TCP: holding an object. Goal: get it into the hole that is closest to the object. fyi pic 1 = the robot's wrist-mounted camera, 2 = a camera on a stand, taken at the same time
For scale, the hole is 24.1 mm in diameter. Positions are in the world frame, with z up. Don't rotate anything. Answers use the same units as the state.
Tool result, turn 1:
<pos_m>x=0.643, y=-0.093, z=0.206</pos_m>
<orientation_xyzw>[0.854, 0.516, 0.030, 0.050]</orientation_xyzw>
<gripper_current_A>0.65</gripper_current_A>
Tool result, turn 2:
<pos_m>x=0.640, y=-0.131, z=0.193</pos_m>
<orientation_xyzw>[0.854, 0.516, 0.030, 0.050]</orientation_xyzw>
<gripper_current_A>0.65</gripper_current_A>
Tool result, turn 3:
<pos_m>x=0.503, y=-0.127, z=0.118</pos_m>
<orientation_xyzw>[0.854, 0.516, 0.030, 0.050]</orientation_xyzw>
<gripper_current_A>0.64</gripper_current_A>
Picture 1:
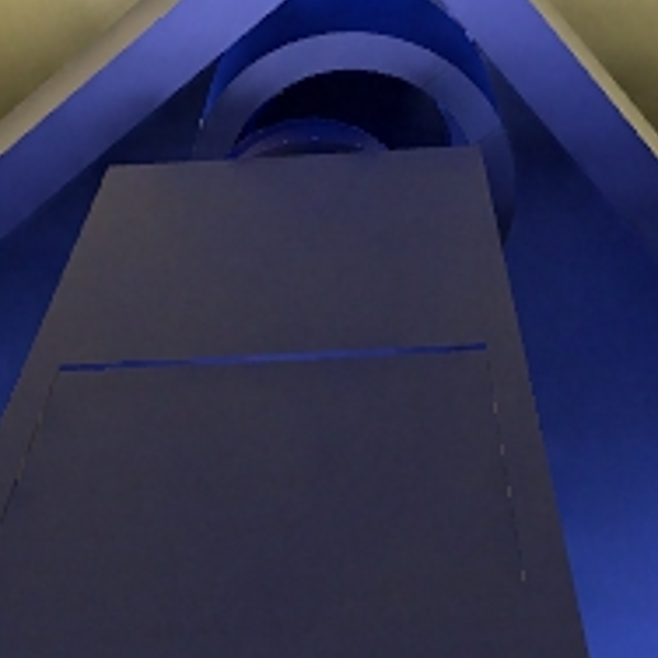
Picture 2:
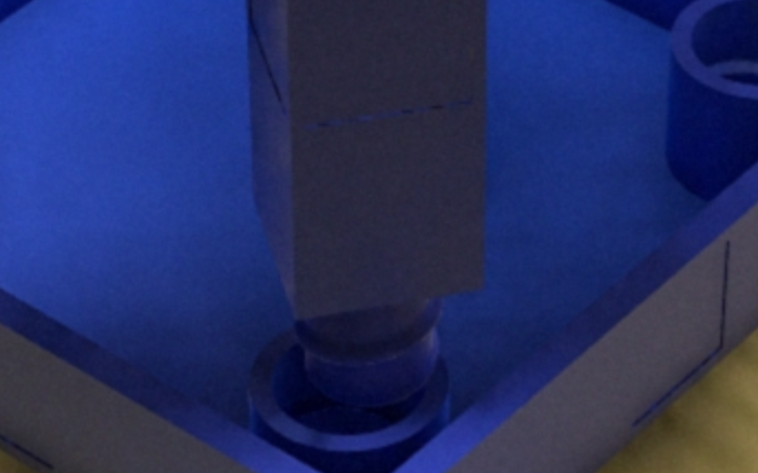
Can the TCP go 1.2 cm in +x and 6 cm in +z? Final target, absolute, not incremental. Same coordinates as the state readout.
x=0.515, y=-0.127, z=0.178

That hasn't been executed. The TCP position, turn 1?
x=0.643, y=-0.093, z=0.206
